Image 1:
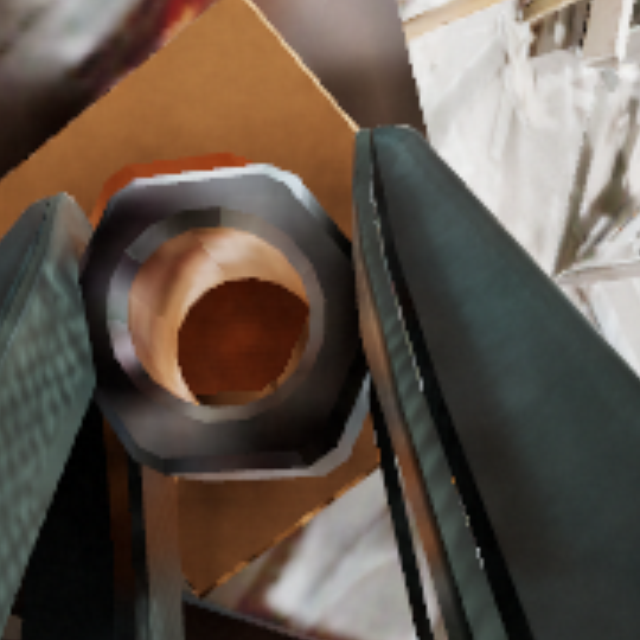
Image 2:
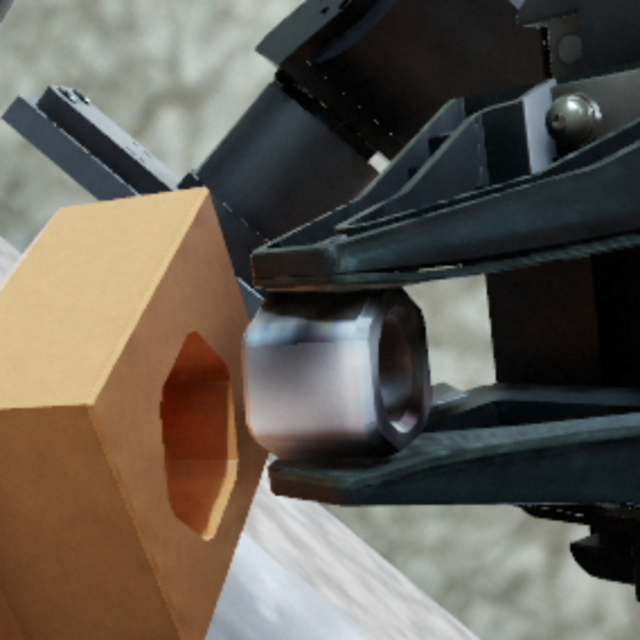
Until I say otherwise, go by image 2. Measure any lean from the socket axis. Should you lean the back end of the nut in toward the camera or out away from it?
away
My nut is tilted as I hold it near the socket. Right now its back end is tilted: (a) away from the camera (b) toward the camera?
b
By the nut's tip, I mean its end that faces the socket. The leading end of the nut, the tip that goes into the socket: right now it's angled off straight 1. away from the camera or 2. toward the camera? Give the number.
1
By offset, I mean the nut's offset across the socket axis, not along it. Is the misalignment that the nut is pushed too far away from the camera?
Yes
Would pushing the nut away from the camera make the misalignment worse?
Yes
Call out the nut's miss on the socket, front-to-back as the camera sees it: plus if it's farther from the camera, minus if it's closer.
+8 mm
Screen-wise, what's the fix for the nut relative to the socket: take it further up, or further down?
Take it further down on the screen.
